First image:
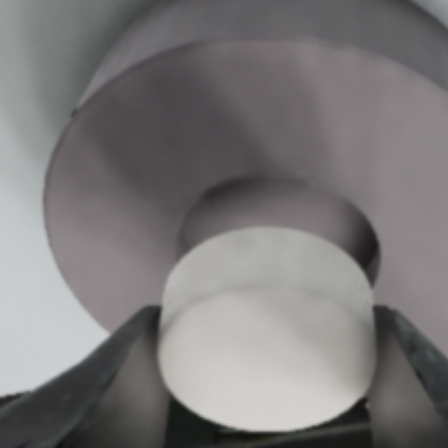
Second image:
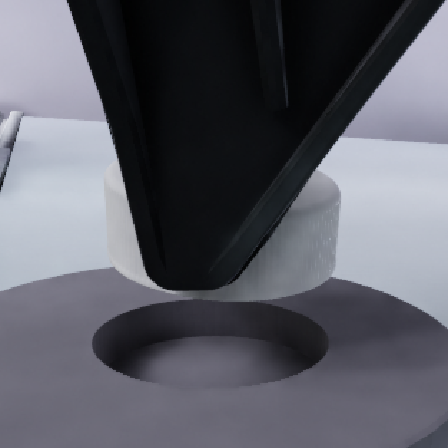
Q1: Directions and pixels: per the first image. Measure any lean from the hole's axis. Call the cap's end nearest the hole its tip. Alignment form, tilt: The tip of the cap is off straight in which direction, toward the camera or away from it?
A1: The tip is off straight by 2.4° away from the camera.
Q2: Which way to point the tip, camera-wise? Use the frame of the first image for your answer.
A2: Toward the camera.
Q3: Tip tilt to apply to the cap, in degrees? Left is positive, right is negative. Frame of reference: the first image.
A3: -5.1°
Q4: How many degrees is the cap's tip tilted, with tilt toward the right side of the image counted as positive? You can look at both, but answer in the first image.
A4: -5.1°
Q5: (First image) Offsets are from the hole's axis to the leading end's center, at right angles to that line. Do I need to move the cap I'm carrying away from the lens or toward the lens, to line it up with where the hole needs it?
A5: I need to move it away from the lens.
